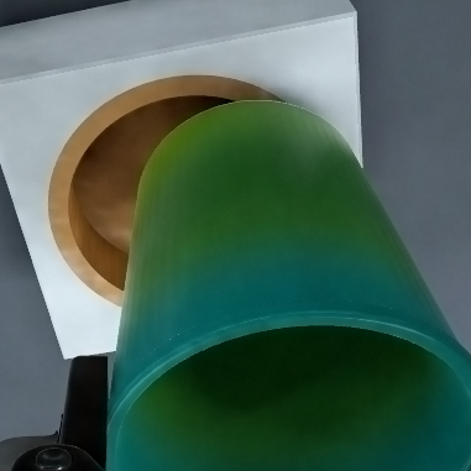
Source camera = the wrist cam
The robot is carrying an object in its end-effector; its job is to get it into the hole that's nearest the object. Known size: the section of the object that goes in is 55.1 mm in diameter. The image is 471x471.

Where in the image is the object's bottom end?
(246, 193)
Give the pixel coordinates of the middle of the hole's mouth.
(190, 209)
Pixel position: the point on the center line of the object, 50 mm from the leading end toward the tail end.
(274, 343)
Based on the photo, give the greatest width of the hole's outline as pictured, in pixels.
245 px
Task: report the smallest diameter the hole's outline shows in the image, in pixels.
208 px
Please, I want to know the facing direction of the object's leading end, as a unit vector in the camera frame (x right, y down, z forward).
[-0.01, -0.66, 0.75]
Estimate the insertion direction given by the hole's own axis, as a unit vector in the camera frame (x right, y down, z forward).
[-0.02, -0.59, 0.81]
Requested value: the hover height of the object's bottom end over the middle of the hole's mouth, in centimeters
0.27 cm
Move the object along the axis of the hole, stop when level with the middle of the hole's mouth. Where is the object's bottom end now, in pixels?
(245, 187)
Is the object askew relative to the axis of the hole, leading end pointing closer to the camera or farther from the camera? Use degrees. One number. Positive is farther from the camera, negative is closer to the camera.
-5
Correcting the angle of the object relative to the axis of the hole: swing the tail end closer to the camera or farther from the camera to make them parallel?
Closer
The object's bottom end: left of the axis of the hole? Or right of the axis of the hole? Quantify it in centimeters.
Right, 1.40 cm
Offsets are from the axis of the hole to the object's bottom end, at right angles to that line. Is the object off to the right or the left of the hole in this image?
The right
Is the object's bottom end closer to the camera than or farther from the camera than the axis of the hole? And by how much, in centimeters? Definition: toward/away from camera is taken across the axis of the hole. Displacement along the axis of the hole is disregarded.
Closer, 0.31 cm
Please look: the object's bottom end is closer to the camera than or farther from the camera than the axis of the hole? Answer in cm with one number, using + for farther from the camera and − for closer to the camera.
-0.31
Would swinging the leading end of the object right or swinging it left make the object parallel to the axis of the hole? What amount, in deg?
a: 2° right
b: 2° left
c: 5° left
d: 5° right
b
